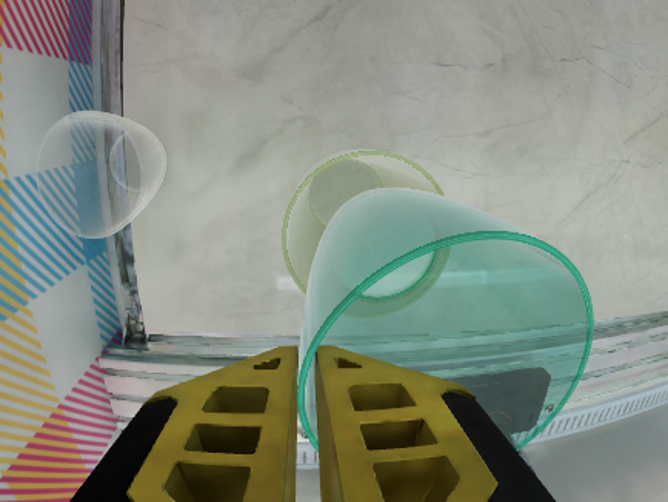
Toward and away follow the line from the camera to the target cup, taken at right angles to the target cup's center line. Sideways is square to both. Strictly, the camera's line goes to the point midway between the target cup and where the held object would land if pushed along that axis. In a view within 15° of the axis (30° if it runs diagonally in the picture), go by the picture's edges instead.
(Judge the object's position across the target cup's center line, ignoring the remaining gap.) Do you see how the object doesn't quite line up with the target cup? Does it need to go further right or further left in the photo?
It needs to go further left.
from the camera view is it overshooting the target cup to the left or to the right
to the right
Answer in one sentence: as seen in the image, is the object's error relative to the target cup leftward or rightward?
Its error is rightward.
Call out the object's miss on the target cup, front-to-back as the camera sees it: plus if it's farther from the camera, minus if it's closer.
+4 mm
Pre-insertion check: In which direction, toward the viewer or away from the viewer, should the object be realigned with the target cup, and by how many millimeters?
Toward the viewer, 4 mm
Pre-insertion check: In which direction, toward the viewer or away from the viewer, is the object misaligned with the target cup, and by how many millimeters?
Away from the viewer, 4 mm
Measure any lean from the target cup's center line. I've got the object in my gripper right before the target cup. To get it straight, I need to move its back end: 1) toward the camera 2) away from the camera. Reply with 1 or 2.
1
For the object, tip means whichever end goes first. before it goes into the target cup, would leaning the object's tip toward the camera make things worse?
yes
